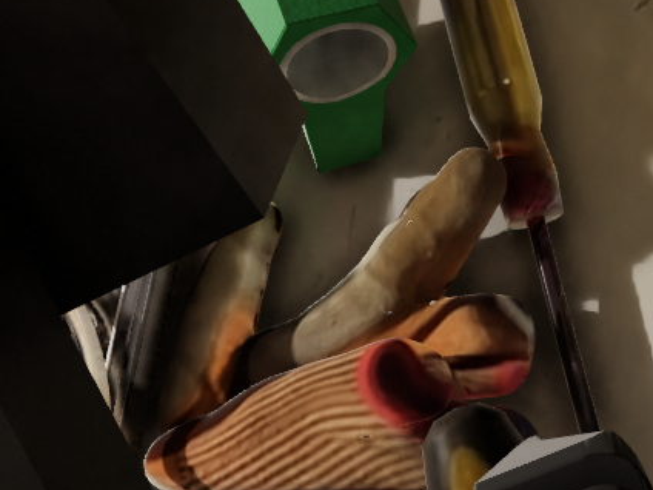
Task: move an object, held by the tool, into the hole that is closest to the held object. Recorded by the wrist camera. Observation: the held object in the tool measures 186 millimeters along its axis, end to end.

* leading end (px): [454, 408]
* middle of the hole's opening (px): [339, 65]
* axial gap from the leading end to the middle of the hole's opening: 99.1 mm
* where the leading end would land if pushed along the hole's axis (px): [331, 80]
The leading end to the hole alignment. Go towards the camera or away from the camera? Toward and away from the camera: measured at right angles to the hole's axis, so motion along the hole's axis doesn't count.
towards
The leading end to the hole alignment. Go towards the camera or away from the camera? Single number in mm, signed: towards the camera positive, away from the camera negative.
+5.5
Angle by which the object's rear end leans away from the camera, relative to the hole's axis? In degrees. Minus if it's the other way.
0
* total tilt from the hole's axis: 1°
